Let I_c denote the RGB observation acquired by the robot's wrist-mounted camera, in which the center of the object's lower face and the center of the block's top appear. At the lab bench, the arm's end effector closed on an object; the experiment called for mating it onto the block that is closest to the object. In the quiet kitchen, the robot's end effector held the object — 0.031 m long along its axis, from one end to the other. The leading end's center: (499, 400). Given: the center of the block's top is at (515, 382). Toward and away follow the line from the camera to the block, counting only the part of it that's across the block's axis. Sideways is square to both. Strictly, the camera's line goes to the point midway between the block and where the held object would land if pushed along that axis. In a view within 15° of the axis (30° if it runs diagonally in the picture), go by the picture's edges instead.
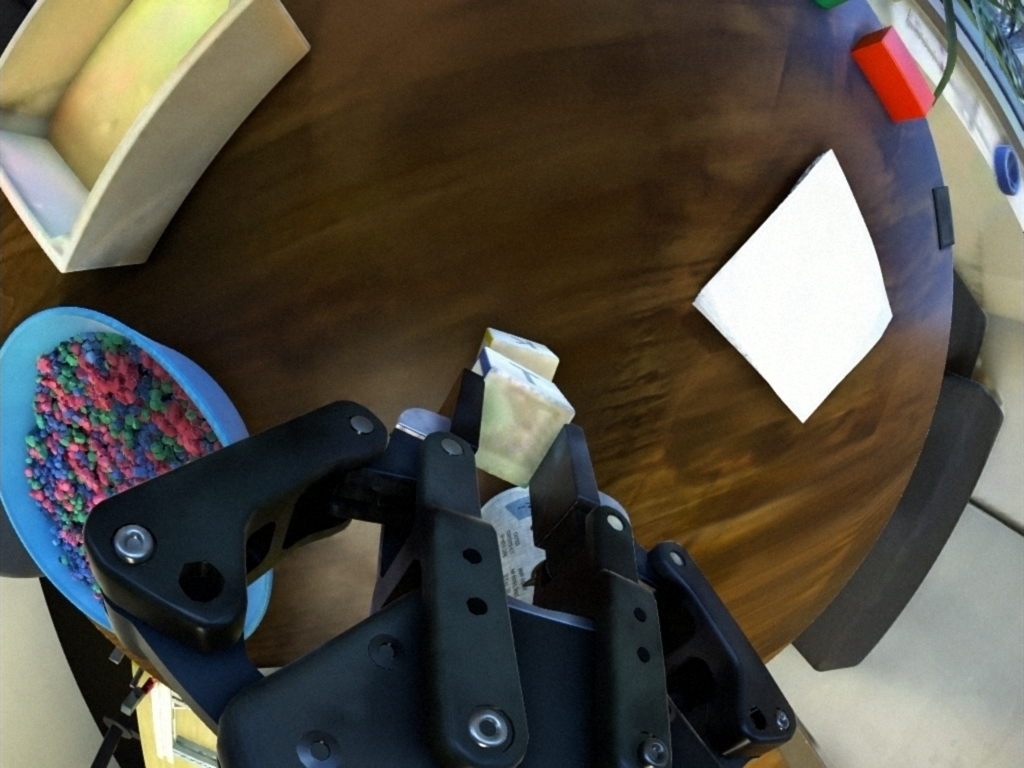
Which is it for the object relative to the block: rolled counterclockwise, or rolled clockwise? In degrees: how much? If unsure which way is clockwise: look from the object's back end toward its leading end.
11° clockwise
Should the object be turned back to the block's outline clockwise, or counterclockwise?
counterclockwise
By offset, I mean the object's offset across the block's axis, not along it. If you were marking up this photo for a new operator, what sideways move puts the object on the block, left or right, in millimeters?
Right, 8 mm
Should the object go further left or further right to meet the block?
right
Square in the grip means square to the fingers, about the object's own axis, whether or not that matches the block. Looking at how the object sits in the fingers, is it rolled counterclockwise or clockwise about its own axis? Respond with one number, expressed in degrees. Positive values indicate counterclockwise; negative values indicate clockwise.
-1
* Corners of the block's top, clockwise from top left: (492, 337), (561, 359), (536, 424), (469, 405)
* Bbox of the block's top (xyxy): [469, 337, 561, 424]
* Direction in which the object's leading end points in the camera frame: [-0.13, -0.27, 0.95]
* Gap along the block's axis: 22 mm
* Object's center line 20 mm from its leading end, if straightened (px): (506, 419)
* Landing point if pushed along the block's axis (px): (493, 383)
